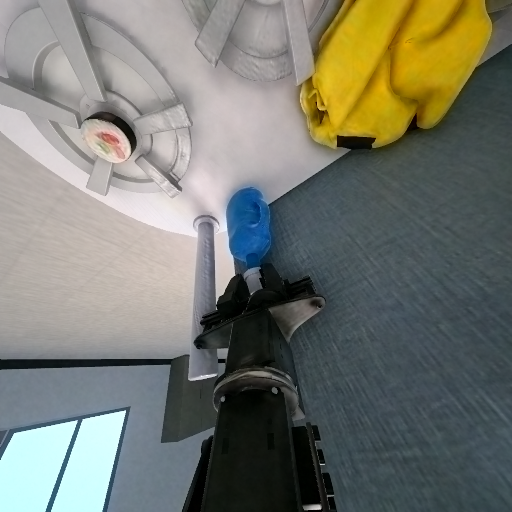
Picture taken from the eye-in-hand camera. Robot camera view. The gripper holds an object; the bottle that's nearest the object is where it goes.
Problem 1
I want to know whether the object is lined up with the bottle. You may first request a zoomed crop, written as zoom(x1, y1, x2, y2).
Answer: zoom(190, 220, 290, 320)
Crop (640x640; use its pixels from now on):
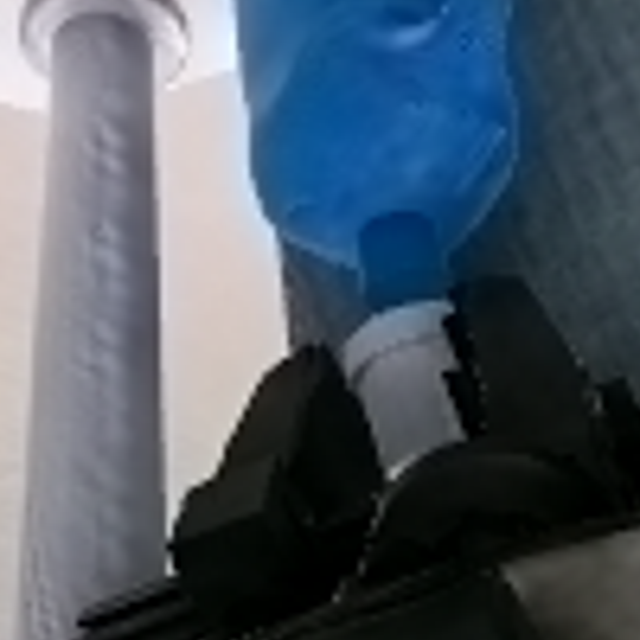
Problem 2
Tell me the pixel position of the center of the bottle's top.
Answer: [407, 294]
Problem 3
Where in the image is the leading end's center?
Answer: [417, 340]
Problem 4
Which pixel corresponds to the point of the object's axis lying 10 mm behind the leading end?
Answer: [429, 392]
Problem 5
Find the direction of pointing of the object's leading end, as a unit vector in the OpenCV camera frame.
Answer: [-0.22, -0.80, 0.56]
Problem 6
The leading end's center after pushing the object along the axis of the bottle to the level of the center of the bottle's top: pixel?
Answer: [409, 302]
